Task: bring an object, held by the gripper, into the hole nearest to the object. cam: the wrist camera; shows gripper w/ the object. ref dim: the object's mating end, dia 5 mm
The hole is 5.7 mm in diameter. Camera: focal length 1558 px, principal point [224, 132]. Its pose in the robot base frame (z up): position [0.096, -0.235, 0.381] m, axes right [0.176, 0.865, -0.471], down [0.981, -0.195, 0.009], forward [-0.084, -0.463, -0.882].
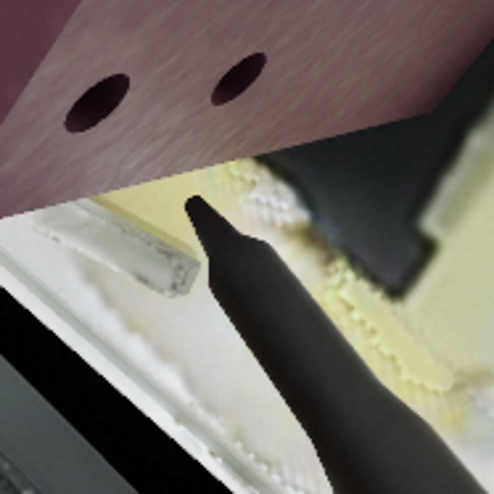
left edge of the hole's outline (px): [66, 131]

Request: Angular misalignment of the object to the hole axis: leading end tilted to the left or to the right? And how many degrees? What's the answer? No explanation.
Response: right, 4°

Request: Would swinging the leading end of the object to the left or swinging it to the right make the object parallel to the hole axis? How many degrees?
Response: left, 4°
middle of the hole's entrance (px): [97, 103]
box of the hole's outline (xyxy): [63, 73, 130, 133]
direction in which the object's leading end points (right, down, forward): [-0.45, -0.56, 0.70]

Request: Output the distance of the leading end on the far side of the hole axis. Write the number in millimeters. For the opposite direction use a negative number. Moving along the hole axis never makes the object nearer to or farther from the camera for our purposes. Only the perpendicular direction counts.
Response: -2.6

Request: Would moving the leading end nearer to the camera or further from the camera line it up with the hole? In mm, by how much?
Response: further, 2.6 mm

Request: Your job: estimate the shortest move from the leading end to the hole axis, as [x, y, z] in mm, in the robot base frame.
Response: [0.8, -1.1, -2.3]
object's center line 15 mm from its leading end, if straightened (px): [346, 375]

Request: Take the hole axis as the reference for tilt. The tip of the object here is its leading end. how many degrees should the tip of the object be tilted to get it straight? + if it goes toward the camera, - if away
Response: +25°
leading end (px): [193, 203]

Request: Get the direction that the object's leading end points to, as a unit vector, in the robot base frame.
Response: [-0.68, -0.60, -0.41]
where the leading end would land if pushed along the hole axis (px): [91, 88]
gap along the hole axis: 10.9 mm
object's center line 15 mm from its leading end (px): [304, 354]

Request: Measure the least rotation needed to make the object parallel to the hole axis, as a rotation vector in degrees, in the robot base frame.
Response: [-14, 20, -6]
